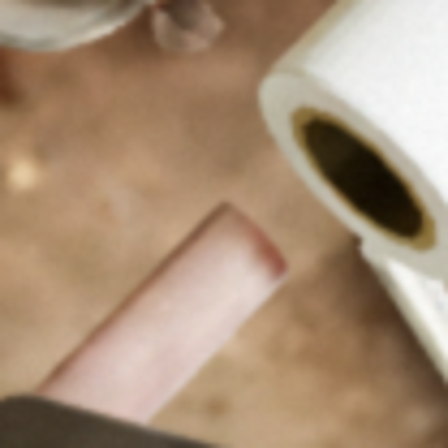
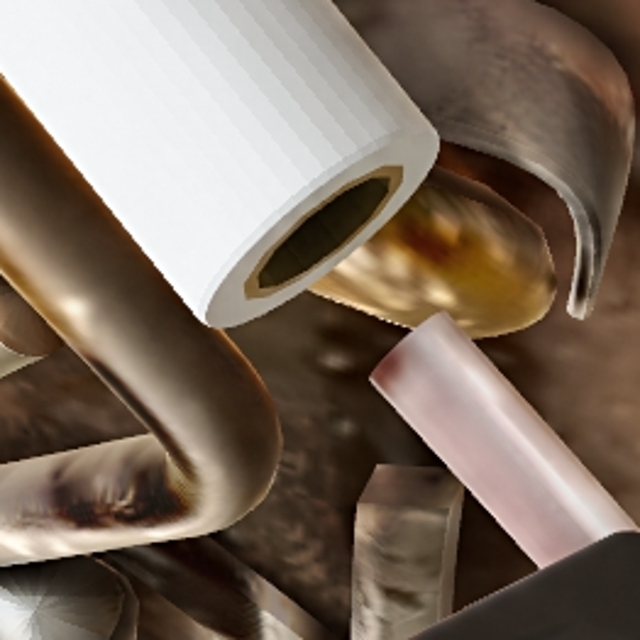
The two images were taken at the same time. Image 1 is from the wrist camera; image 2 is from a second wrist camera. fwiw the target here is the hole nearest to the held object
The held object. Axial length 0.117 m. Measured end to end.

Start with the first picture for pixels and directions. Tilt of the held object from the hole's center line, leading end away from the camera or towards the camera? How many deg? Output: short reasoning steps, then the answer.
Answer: If it were straight, the held object would be seen about 73° from end-on
It's seen about 76° from end-on
Its rear end leans 76 - 73 = 3° away from the camera, so its leading end points towards the camera
So: towards, 3°
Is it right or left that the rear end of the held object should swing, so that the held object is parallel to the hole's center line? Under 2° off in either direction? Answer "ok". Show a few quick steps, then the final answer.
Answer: Leading end at (253, 238)
10 mm back along its center line: (165, 327)
If it were straight, that would be at (168, 329)
The difference has a component of 3.2 px left
At about 13.13 px/mm, that's 3.2 / 13.13 = 0.2 mm
Its rear end leans asin(0.2 / 10) = 1° that way, so its leading end points right
So: ok
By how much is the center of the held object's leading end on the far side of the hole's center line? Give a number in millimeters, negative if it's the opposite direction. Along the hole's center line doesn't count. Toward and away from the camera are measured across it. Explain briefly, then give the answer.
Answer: The first picture: leading end at (253, 238), hole at (362, 179)
The second picture: leading end at (406, 345), hole at (324, 233)
Let g be the gap along the axis, d the offset away from the first picture's camera, and s the offset to the right in the first picture
s ≈ -3.1 mm
In the first picture it looks 9.4 mm out along the axis: 0.94 g + 0.34 d = 9.4
In the second picture it looks -0.5 mm across the axis (right is positive): 1.0 d + 0.07 s = -0.5
Solving: g = 10.1 mm, d = -0.3 mm
So: -0.3
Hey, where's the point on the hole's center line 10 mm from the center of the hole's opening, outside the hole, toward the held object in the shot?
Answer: (282, 266)
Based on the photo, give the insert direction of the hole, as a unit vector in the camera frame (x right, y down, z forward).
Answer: [0.68, -0.59, 0.43]
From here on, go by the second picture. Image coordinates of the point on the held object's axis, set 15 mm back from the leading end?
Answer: (536, 489)
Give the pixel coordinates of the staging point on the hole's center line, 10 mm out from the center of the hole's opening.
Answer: (406, 335)
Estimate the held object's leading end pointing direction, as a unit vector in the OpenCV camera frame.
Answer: [-0.67, -0.74, 0.00]
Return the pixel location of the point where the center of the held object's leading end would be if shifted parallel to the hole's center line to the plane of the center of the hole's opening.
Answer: (325, 244)
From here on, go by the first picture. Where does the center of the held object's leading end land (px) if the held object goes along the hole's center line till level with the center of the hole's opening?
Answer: (335, 151)
